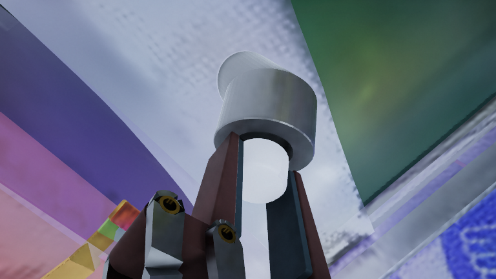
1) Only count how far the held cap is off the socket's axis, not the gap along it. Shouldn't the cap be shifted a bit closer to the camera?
Yes

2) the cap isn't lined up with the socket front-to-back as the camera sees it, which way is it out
back, away from the camera

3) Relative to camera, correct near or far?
Near

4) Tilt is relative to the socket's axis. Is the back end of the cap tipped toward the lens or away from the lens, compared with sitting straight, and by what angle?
Toward the lens, 15°

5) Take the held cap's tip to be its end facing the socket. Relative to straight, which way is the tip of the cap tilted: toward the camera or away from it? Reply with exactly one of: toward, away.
away
